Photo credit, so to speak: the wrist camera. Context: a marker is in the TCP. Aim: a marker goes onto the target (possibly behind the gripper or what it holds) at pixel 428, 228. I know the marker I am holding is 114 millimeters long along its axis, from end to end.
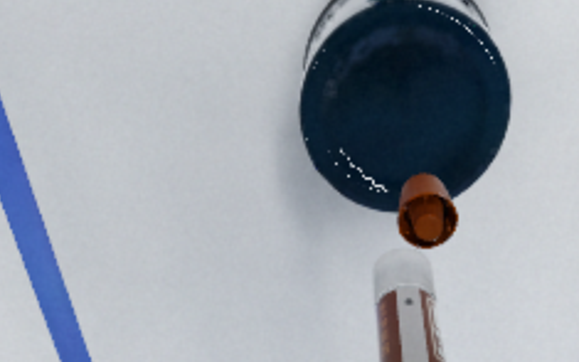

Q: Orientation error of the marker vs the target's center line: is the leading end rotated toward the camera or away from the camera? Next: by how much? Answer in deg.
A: 13 deg toward
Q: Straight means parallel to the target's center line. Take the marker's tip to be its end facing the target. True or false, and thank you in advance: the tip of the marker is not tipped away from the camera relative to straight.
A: True
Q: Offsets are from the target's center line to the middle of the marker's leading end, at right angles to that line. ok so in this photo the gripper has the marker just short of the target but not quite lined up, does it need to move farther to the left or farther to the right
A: farther to the right
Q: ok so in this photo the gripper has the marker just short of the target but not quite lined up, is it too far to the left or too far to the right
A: too far to the left
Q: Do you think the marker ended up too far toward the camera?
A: No
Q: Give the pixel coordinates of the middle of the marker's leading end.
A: x=401, y=271
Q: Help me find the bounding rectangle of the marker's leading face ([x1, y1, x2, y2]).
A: [371, 247, 432, 293]
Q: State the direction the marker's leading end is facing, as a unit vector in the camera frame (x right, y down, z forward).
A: [0.02, -0.71, 0.70]
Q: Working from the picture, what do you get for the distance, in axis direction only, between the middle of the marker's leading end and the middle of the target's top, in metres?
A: 0.0099
